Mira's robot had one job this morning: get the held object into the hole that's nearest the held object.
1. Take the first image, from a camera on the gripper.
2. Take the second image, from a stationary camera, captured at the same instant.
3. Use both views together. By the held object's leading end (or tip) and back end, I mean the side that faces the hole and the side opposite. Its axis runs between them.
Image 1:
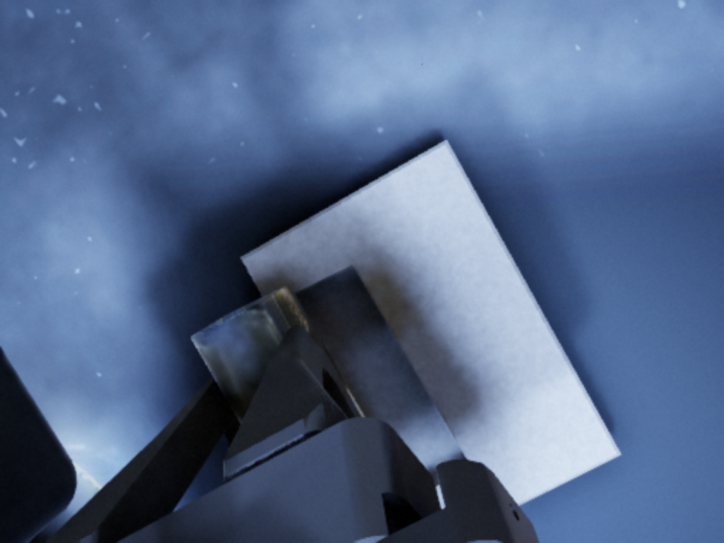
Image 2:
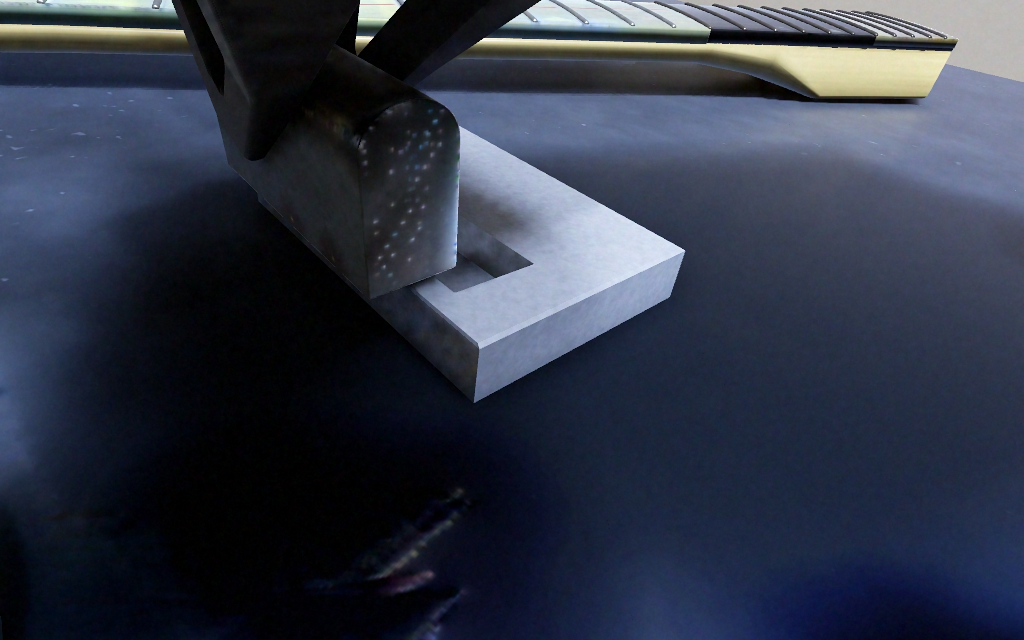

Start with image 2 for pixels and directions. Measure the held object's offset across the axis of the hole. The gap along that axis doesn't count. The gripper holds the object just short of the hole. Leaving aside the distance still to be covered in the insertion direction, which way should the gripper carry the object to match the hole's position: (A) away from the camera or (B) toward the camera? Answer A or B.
A
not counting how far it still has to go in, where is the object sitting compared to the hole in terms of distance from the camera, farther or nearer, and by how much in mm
nearer, 4.7 mm
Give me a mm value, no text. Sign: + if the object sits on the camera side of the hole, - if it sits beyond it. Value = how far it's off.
4.7
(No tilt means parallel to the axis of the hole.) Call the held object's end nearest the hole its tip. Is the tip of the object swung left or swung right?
It's swung right.
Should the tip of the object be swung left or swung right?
It should be swung left.
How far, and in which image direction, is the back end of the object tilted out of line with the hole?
2° to the left
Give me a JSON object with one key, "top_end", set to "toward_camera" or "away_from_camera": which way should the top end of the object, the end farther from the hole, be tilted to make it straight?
{"top_end": "away_from_camera"}
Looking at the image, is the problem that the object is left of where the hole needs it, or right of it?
It's left of it.
